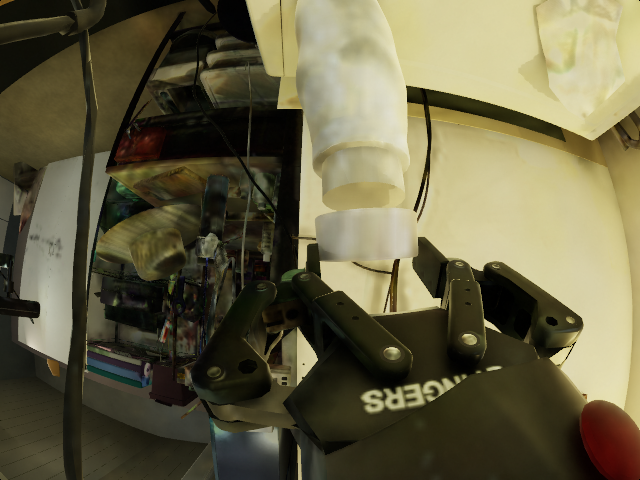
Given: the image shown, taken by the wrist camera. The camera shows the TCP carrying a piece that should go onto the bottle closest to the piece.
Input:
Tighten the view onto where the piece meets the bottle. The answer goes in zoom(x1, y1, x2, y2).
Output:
zoom(250, 130, 420, 300)
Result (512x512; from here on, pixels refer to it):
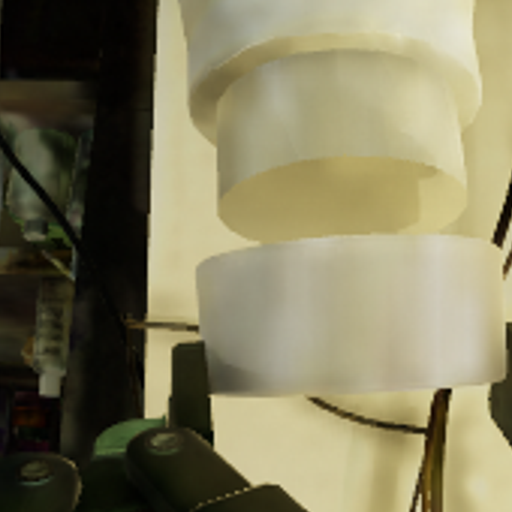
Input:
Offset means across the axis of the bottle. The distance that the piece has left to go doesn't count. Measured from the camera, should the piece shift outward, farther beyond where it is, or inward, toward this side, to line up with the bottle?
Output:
Outward
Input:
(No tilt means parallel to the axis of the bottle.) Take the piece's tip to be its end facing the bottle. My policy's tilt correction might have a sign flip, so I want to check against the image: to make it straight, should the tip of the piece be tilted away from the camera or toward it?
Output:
The tip should be tilted away from the camera.
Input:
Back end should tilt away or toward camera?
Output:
toward
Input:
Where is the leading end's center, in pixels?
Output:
(348, 256)
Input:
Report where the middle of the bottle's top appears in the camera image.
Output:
(344, 210)
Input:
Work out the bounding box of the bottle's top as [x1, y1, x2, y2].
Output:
[218, 156, 468, 251]
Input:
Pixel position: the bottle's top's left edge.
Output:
(218, 218)
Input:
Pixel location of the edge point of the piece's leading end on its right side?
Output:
(498, 247)
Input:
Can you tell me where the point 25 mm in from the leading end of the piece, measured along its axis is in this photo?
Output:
(355, 380)
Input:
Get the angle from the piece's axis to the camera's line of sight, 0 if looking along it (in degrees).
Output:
83°
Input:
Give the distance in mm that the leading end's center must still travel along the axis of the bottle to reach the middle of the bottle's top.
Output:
14 mm
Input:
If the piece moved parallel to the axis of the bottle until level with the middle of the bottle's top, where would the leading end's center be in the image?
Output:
(343, 190)
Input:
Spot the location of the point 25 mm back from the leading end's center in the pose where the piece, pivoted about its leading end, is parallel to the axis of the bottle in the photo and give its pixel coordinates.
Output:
(354, 379)
